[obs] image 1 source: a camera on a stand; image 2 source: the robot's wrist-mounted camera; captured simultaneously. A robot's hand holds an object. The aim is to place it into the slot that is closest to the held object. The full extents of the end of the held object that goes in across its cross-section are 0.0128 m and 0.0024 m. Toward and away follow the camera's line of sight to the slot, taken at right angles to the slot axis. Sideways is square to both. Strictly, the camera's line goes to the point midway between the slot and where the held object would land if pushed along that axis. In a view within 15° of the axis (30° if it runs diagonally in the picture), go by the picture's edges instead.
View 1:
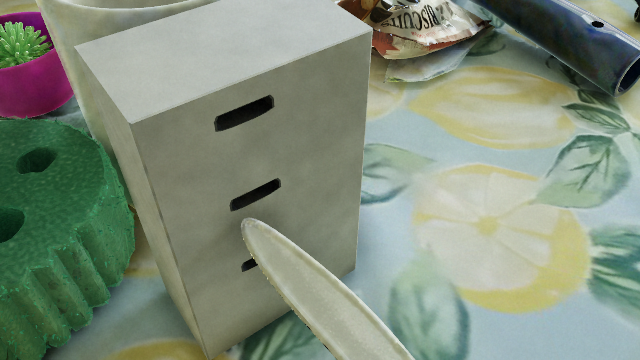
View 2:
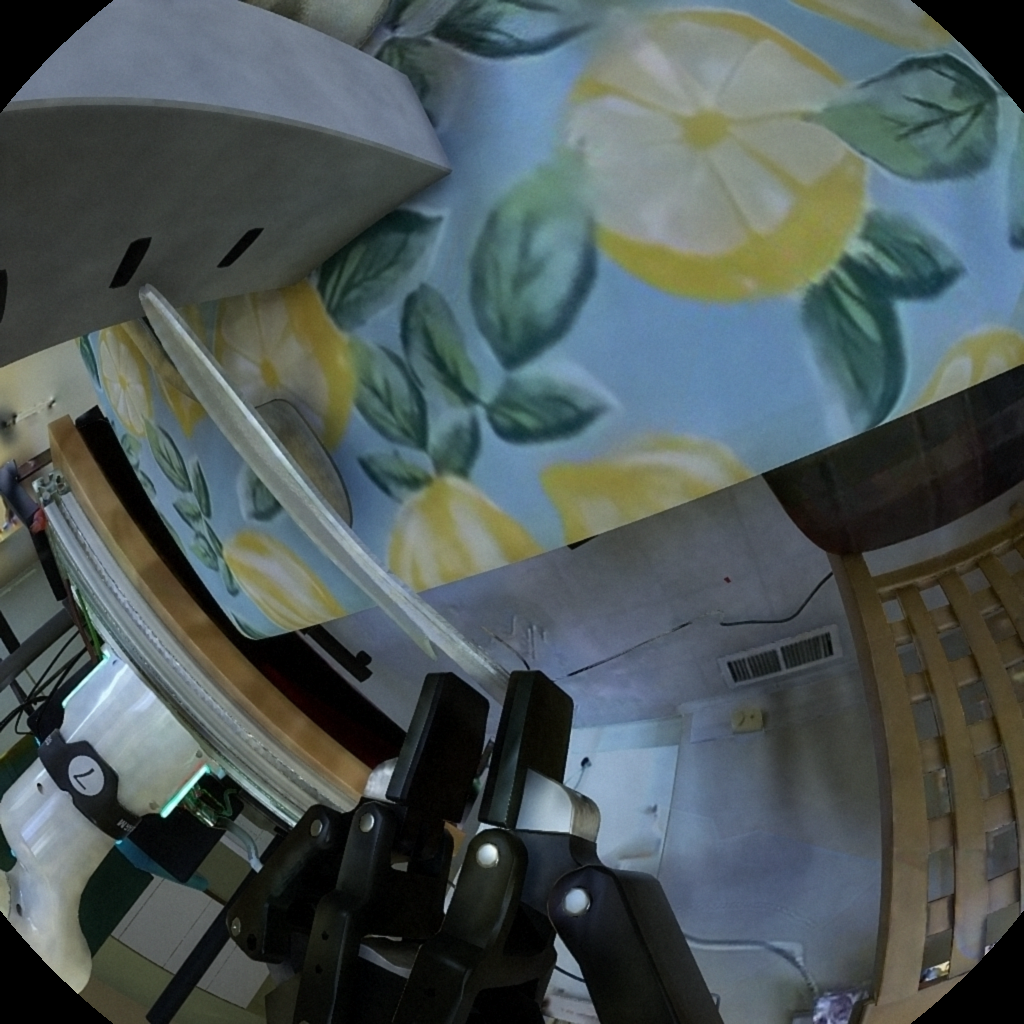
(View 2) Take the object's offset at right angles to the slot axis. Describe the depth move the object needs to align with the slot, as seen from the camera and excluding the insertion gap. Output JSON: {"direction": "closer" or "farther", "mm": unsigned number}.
{"direction": "closer", "mm": 7.1}
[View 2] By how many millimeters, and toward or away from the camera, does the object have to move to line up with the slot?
7.1 mm toward the camera.
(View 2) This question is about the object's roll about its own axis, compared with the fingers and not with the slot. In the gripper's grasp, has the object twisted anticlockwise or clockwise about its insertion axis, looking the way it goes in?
Anticlockwise
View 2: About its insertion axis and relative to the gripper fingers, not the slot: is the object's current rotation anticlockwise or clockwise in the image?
anticlockwise
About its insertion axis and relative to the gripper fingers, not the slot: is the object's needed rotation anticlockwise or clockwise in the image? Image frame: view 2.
clockwise
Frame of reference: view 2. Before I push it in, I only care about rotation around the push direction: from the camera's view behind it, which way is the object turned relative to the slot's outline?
Counterclockwise
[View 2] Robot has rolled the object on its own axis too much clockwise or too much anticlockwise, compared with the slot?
anticlockwise
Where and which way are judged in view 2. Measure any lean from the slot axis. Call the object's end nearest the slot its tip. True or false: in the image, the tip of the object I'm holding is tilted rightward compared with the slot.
False
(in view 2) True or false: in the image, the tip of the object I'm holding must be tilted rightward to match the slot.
True
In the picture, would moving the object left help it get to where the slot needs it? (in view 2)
Yes
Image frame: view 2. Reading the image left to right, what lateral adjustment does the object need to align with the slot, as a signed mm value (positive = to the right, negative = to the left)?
-0.8 mm
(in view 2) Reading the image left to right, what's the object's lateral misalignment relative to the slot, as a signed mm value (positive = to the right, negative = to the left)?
+0.8 mm
